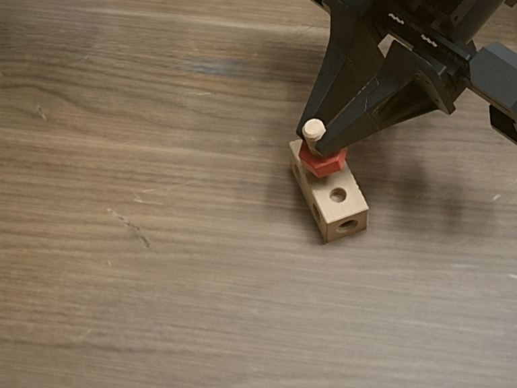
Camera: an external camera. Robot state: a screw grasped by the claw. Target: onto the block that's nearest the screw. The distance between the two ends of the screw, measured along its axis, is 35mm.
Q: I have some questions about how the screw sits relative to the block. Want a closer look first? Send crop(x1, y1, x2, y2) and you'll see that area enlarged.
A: crop(200, 60, 420, 280)
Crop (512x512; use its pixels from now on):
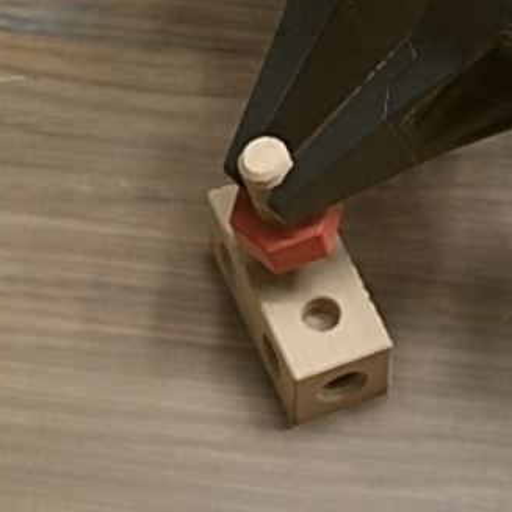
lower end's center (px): [290, 226]
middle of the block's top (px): [297, 266]
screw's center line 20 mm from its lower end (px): [274, 187]
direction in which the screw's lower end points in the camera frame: [0.25, 0.45, 0.86]
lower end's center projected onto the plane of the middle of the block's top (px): [290, 253]

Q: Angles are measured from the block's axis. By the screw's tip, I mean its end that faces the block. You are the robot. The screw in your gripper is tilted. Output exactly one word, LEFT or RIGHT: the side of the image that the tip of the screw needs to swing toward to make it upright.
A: LEFT

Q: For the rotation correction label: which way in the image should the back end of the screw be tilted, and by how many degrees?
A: Right, 12°

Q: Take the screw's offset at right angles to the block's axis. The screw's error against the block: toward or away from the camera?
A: Away

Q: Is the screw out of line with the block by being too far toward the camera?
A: No

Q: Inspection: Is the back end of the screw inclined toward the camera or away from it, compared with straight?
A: The back end is inclined 2° toward the camera.

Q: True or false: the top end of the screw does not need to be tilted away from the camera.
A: False
